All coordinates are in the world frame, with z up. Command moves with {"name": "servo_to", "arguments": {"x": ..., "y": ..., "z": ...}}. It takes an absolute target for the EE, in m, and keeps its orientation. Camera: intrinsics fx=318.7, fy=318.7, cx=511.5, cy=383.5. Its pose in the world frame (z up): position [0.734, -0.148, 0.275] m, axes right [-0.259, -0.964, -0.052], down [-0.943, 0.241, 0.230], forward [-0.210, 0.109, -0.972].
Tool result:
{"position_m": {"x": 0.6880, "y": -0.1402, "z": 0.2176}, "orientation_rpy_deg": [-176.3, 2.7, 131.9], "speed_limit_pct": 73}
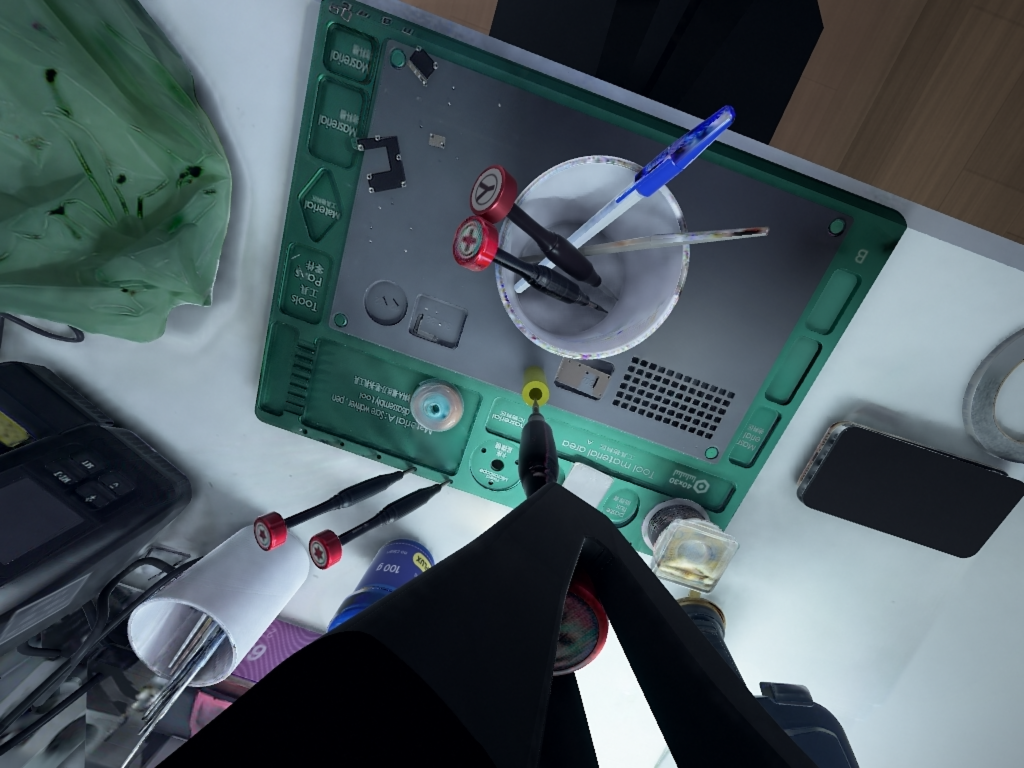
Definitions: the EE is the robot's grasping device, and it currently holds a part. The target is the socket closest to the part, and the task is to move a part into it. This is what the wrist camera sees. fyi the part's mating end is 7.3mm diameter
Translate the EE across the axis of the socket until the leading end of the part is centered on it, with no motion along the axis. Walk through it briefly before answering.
Now at {"x": 0.6880, "y": -0.1402, "z": 0.2176}
Move by {"x": -0.0018, "y": -0.0001, "z": 0.0000}
x: 0.6880 - 0.0018 = 0.6862
y: -0.1402 - 0.0001 = -0.1403
z: 0.2176 + 0.0000 = 0.2176
=> {"name": "servo_to", "arguments": {"x": 0.6862, "y": -0.1403, "z": 0.2176}}

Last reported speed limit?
73%
